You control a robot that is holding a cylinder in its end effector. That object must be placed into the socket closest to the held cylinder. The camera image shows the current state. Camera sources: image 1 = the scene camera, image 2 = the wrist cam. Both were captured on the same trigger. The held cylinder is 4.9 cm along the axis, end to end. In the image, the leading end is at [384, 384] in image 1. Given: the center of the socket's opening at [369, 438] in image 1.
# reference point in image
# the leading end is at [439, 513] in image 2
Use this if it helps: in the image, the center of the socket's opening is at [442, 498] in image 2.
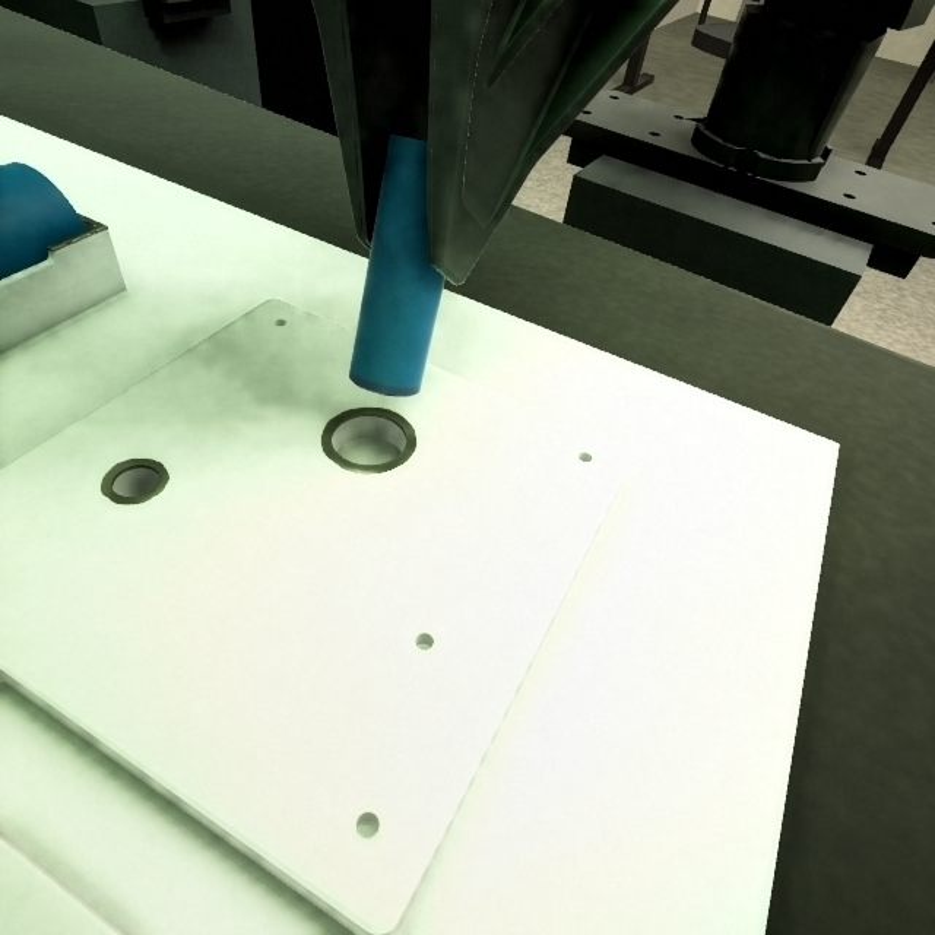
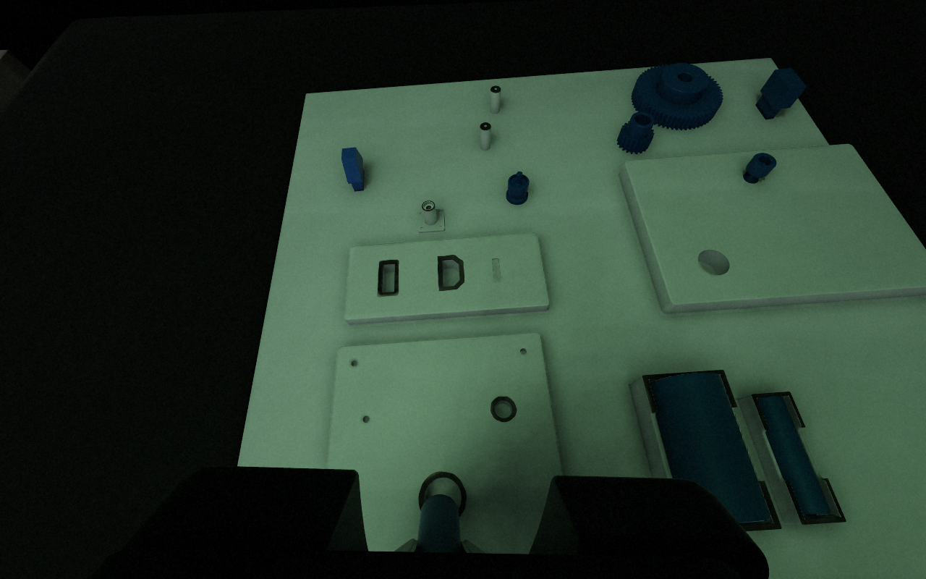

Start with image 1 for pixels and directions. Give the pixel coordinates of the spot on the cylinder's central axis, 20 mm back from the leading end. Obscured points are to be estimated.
[402, 294]

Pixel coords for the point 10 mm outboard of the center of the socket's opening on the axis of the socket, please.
[369, 405]

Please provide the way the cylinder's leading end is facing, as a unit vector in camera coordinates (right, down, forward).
[-0.24, 0.89, 0.39]

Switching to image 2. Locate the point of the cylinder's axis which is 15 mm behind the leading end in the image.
[439, 533]

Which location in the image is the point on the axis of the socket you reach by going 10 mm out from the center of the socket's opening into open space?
[440, 498]

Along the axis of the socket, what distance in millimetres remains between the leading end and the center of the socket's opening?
12.5 mm

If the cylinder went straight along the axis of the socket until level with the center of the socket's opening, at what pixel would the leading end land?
[442, 511]

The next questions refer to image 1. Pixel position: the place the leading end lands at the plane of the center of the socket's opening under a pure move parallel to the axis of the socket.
[383, 425]

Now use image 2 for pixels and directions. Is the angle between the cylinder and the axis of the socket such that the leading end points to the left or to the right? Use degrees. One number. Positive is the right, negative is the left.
-4.9

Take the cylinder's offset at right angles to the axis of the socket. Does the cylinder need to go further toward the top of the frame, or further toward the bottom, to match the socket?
Further toward the top

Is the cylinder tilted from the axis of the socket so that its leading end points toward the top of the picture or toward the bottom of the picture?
up

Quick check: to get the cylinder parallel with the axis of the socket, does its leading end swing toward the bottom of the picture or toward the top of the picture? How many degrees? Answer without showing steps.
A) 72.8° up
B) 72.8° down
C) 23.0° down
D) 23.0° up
C
